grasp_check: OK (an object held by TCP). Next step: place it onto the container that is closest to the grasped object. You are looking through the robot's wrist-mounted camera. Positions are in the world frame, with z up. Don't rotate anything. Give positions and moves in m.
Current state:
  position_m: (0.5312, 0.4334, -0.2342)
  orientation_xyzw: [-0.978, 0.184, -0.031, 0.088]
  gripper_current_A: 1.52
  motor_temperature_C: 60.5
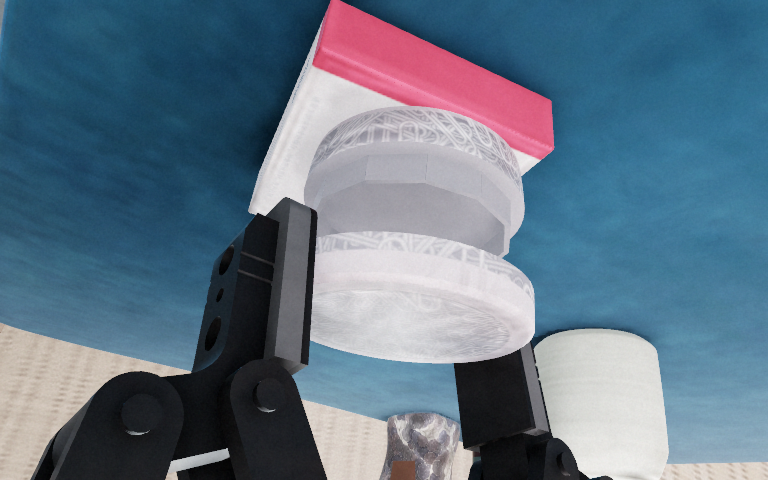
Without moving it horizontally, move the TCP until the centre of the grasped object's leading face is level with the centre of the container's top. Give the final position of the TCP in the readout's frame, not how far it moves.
(0.5312, 0.4334, -0.2539)

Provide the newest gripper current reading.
1.52 A

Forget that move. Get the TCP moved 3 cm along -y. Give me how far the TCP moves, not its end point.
(0.0000, -0.0300, 0.0000)
